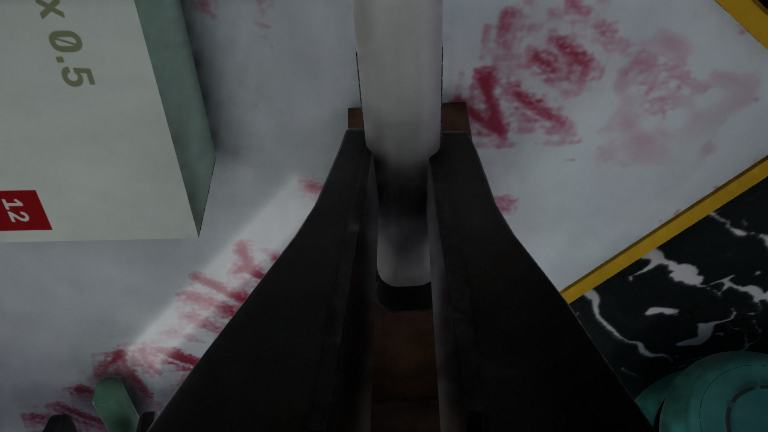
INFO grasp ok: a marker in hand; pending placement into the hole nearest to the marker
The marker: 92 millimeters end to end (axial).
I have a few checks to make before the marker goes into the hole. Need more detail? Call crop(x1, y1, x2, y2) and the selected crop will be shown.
crop(220, 70, 520, 370)
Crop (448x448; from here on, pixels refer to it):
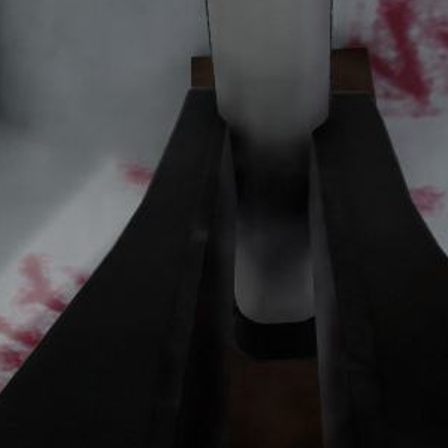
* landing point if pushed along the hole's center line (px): (280, 302)
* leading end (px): (280, 296)

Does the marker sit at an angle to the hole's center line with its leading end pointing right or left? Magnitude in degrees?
0°
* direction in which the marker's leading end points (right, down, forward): [0.04, 0.54, 0.84]
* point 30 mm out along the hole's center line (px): (277, 178)
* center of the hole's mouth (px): (283, 329)
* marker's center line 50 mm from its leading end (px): (272, 84)

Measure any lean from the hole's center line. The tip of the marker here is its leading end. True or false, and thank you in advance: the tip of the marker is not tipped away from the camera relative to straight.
False

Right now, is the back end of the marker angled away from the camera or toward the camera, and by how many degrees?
Toward the camera, 12 degrees

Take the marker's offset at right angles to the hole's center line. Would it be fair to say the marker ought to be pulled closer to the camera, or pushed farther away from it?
pulled
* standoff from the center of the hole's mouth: 1.2 mm
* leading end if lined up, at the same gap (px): (283, 324)
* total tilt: 12°
